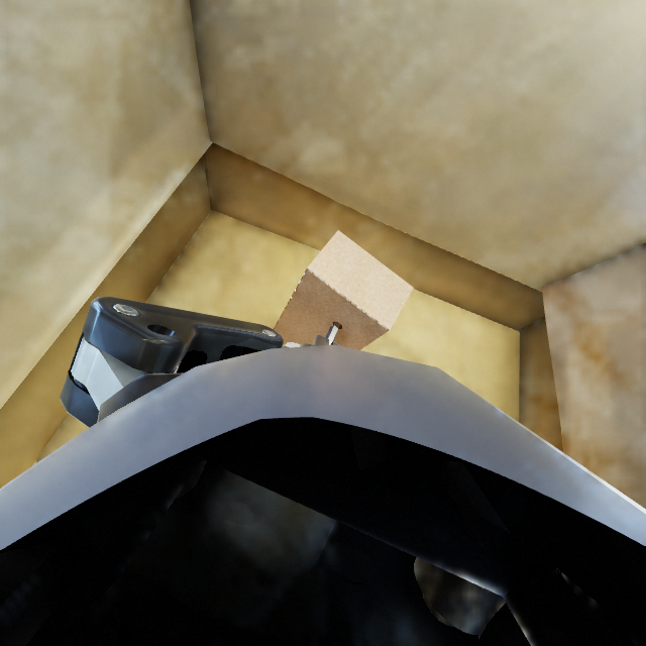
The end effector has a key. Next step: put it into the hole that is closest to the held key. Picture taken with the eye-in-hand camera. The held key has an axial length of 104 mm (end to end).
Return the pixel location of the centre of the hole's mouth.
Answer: (337, 325)
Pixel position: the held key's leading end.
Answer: (334, 328)
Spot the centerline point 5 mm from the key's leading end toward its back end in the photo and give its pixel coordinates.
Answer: (331, 335)
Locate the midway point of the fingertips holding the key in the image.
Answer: (321, 357)
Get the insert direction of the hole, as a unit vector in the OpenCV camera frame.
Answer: [0.51, -0.72, 0.48]
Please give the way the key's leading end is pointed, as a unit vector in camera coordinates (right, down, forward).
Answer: [0.33, -0.68, 0.65]
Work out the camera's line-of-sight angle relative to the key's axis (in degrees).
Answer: 50°
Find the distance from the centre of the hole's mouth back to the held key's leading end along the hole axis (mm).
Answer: 4 mm
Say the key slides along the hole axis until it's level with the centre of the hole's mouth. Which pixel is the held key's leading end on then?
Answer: (337, 323)
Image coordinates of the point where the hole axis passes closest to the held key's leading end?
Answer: (334, 330)
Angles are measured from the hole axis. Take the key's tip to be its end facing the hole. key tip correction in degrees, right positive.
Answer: 8
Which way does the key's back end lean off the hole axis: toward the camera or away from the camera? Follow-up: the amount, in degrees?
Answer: Unclear from this view: probably between 28° toward and 1° away. I'd look again from closer, or from another side.
